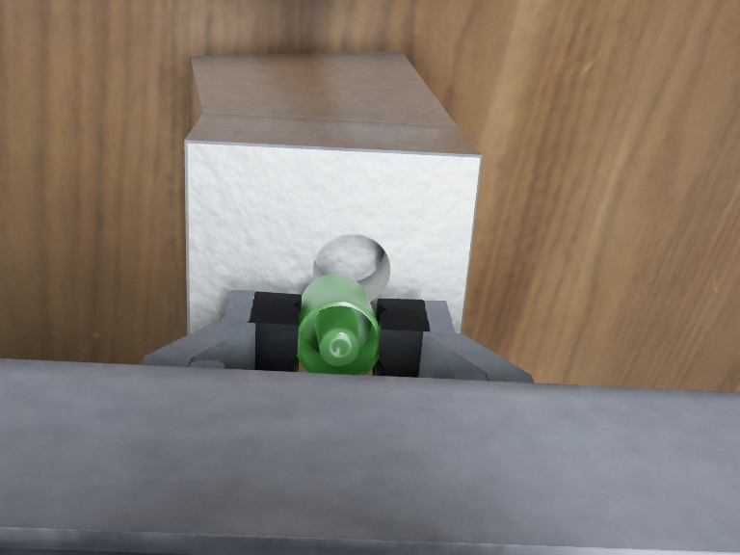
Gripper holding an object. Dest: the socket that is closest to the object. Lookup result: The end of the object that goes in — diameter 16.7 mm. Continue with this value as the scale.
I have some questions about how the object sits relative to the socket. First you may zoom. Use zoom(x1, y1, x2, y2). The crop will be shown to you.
zoom(180, 170, 430, 420)
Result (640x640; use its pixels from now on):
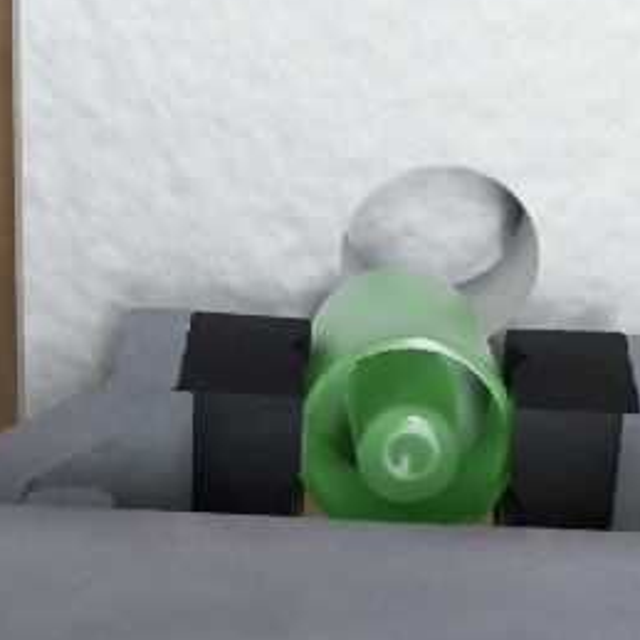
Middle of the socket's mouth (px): (440,258)
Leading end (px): (395,351)
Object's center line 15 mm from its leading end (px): (402,405)
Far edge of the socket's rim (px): (448,349)
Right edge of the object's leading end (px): (484,341)
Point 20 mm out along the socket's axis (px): (451,343)
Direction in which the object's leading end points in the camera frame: [-0.08, -0.26, 0.96]
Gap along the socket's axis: 10.6 mm
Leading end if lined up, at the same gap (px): (445,301)
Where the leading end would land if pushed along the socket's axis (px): (392,306)

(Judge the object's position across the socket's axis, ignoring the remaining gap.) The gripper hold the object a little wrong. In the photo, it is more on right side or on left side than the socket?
Left side

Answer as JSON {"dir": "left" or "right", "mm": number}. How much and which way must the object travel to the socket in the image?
{"dir": "right", "mm": 4.8}

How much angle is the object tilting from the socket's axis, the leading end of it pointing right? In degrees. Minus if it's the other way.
-1

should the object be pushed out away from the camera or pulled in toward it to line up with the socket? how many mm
pulled in toward the camera, 4.2 mm

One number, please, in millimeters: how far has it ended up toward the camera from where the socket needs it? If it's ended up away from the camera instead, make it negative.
-4.2 mm

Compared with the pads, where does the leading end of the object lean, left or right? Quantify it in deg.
2 degrees left

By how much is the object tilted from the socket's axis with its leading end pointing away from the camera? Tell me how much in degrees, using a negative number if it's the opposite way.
6

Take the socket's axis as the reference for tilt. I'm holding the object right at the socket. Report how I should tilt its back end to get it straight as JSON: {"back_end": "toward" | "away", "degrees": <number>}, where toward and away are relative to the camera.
{"back_end": "away", "degrees": 6}
